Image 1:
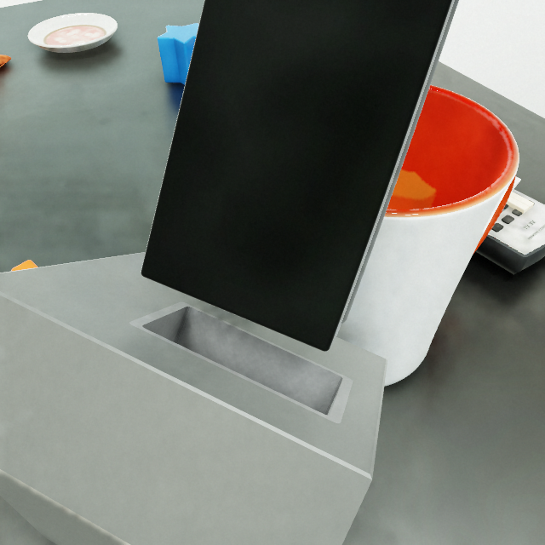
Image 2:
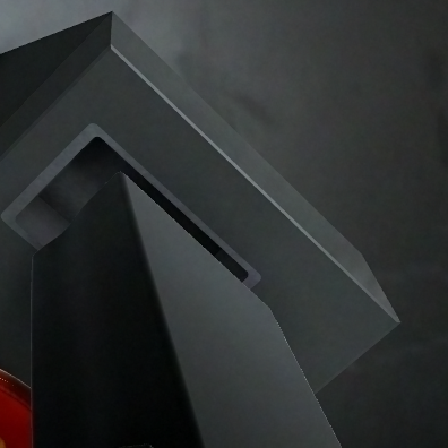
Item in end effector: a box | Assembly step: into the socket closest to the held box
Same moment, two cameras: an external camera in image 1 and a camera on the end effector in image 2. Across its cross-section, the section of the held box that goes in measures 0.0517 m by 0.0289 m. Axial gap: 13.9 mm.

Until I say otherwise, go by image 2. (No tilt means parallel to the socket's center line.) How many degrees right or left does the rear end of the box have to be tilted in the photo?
5° left.

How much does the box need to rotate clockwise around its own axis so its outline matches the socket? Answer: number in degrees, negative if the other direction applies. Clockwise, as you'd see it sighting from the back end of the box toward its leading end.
-1

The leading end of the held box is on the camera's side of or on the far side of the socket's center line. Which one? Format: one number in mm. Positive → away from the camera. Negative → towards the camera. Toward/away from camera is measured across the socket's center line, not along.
2.8

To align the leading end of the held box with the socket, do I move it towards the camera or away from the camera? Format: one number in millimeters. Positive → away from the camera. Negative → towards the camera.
-2.8
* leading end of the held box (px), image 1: (247, 301)
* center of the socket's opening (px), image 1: (248, 353)
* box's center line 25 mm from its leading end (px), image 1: (274, 212)
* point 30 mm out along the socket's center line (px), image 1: (287, 252)
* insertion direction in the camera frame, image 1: [-0.35, 0.92, 0.20]
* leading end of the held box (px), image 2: (154, 283)
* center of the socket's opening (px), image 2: (133, 247)
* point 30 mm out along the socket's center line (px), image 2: (135, 306)
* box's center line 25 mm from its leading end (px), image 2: (168, 335)
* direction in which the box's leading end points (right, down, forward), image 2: [-0.14, -0.35, 0.93]
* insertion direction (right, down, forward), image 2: [-0.05, -0.37, 0.93]
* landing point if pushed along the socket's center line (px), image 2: (152, 257)
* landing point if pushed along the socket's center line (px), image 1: (230, 347)
